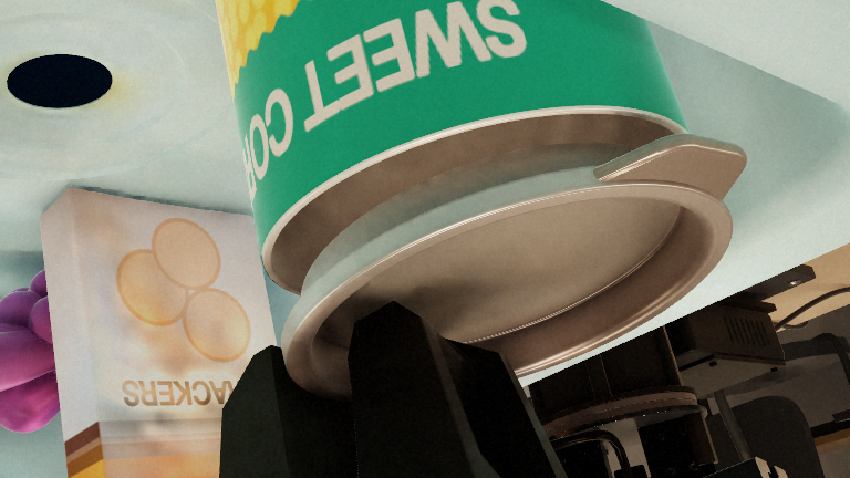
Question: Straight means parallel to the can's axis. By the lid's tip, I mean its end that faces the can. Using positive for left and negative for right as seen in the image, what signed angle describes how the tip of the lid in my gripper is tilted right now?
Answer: 3°

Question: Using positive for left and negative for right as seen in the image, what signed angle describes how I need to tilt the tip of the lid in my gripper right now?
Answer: -3°

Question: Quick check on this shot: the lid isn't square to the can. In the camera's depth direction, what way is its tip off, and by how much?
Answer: Away from the camera, 5°

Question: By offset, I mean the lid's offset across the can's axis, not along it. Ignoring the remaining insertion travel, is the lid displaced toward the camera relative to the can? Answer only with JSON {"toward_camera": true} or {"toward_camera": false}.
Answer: {"toward_camera": false}

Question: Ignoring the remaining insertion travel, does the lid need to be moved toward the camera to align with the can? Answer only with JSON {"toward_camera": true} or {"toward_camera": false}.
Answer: {"toward_camera": true}
